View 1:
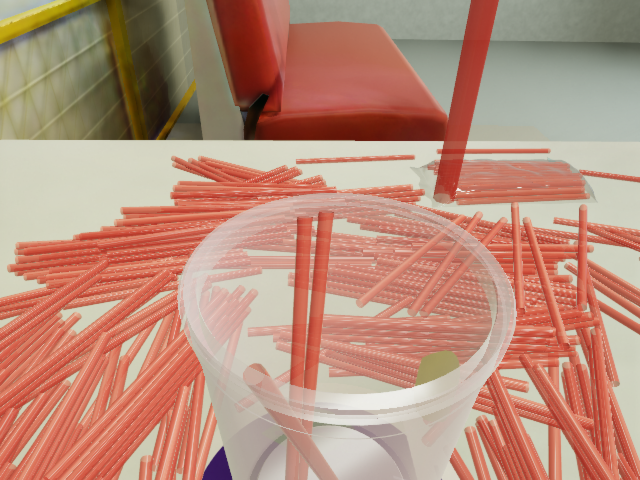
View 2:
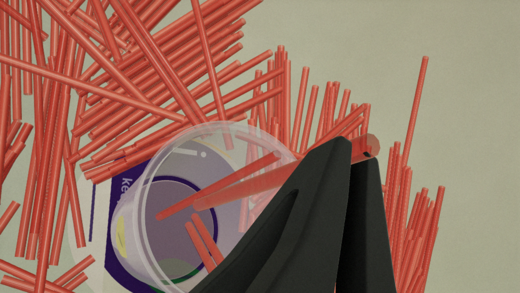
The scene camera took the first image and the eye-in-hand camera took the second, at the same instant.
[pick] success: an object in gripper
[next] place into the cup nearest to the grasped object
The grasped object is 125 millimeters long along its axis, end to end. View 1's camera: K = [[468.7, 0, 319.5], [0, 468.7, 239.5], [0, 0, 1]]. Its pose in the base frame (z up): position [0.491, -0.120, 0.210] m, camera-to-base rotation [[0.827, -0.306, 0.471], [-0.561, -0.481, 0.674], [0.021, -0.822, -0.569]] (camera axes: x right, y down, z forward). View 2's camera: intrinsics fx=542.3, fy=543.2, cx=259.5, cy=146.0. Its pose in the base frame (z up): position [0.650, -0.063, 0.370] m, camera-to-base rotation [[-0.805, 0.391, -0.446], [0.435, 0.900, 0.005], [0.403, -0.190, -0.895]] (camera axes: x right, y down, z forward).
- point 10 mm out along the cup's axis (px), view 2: [240, 213]
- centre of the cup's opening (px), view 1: [345, 271]
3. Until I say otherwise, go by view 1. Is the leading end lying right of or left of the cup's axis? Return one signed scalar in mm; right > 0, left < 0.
+23.7
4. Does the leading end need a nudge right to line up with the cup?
no
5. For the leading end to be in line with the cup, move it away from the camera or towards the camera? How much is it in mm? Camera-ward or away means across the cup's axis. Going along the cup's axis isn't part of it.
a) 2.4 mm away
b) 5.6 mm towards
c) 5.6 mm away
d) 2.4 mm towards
b
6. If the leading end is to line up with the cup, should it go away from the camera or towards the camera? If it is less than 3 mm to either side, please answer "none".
towards
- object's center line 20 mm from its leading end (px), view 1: [459, 124]
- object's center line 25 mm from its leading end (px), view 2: [218, 198]
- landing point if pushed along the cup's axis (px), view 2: [183, 209]
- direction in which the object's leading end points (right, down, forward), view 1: [-0.03, 0.82, 0.58]
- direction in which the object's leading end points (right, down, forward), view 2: [-0.40, 0.20, 0.90]
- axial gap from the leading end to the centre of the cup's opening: 23.9 mm
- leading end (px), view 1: [443, 198]
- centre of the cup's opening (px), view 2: [232, 215]
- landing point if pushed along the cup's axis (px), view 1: [429, 270]
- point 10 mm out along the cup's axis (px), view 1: [347, 242]
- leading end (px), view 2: [198, 205]
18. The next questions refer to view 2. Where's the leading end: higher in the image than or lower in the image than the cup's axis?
higher
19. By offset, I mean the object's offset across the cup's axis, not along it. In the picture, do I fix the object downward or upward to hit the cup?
Fix it downward in the picture.
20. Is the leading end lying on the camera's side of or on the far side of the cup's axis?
camera's side
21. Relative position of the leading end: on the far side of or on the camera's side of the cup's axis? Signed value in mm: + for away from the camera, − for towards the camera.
-22.9
